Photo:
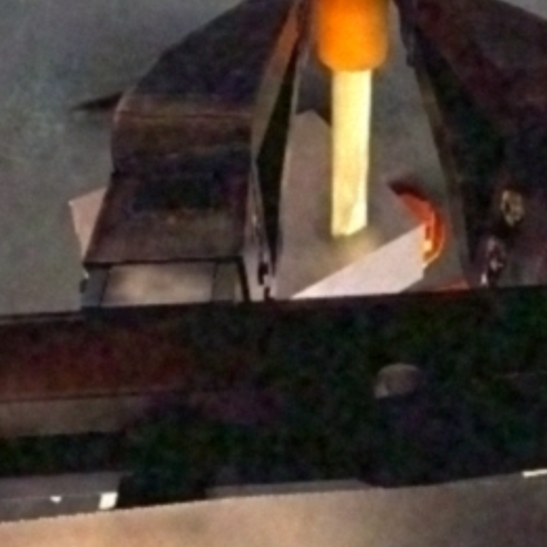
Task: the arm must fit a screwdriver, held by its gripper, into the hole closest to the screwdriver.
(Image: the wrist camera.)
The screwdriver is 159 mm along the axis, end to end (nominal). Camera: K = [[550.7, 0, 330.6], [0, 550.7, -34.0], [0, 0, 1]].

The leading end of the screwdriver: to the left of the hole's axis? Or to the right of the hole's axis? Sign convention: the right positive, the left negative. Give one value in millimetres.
5.3

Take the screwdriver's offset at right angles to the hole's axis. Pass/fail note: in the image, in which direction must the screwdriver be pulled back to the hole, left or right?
Left

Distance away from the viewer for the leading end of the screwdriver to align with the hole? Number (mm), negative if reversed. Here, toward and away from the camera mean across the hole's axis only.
3.1

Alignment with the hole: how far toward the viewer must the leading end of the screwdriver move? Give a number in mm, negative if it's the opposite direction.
-3.1

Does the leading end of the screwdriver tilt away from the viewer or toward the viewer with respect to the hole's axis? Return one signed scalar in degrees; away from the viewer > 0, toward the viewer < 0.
7

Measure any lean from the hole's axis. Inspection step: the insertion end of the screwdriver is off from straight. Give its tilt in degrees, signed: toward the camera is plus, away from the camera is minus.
-7°

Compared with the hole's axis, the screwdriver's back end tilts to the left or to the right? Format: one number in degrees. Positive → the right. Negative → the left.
1

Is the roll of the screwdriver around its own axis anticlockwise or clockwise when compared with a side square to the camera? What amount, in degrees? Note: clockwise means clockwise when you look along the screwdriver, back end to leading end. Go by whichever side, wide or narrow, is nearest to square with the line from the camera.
Anticlockwise, 33 degrees
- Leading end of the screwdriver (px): (349, 230)
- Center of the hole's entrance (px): (334, 225)
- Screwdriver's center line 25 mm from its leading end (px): (350, 179)
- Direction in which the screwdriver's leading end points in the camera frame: [0.01, 0.88, 0.47]
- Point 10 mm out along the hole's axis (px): (333, 203)
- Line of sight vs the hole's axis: 44 degrees
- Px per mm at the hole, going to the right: 2.8
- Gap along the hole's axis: 1.1 mm
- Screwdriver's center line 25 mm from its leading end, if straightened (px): (348, 172)
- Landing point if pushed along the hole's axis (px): (349, 232)
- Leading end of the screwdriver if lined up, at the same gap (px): (334, 223)
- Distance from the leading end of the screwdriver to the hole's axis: 6.1 mm
